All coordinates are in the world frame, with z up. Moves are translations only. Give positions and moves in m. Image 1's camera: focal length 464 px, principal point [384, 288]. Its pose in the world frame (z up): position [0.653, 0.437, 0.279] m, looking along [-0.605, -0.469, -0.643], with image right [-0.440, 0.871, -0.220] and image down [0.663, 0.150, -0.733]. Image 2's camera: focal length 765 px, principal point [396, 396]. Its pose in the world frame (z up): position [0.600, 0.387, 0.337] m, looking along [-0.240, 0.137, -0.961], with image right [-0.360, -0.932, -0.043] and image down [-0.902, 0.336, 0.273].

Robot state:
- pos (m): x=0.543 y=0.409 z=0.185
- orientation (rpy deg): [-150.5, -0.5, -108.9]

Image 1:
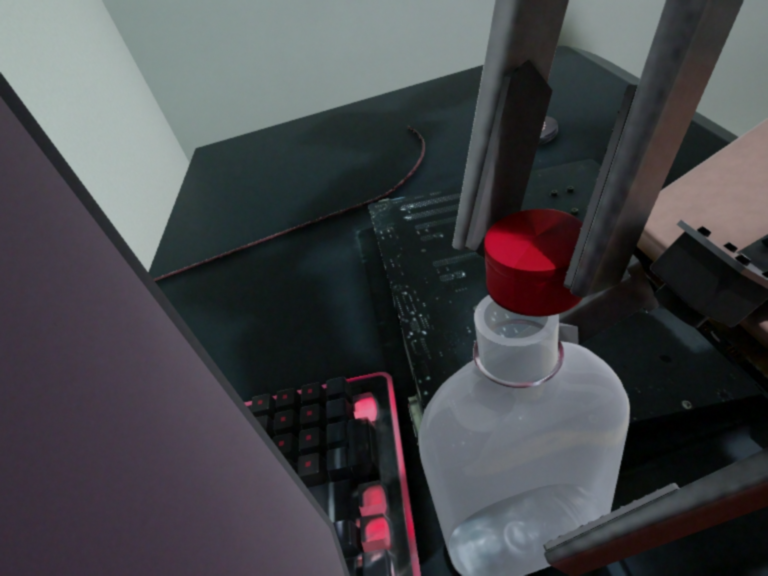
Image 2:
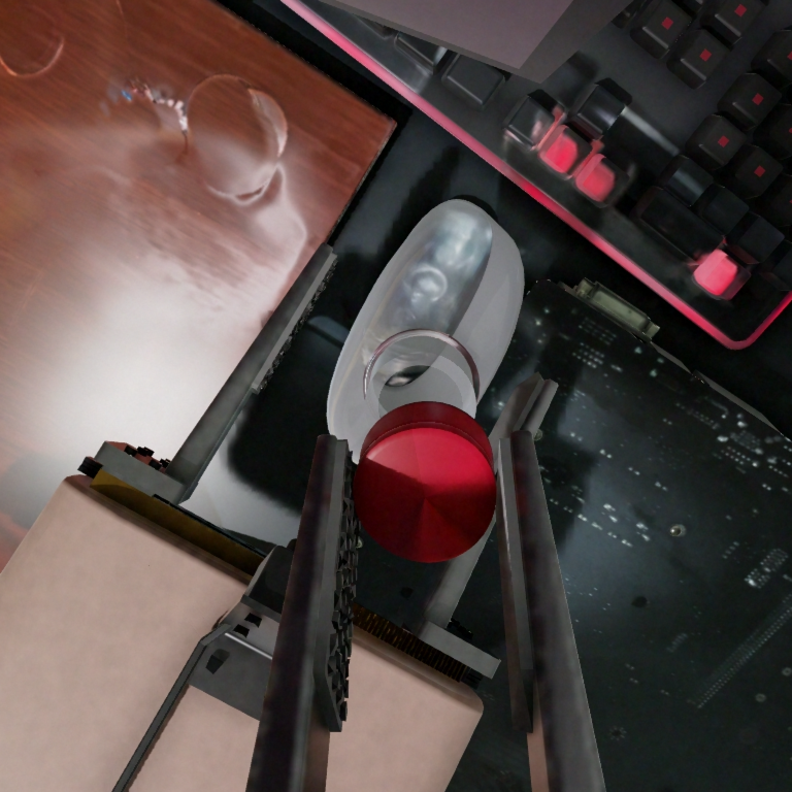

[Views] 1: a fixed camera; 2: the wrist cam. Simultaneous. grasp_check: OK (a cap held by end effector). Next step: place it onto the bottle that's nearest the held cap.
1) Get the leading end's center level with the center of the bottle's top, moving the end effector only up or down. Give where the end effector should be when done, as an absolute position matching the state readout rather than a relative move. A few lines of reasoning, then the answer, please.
Now at x=0.543 y=0.409 z=0.185
Move by x=0.000 y=0.000 z=-0.003
x: 0.543 + 0.000 = 0.543
y: 0.409 + 0.000 = 0.409
z: 0.185 - 0.003 = 0.182
So: x=0.543 y=0.409 z=0.182
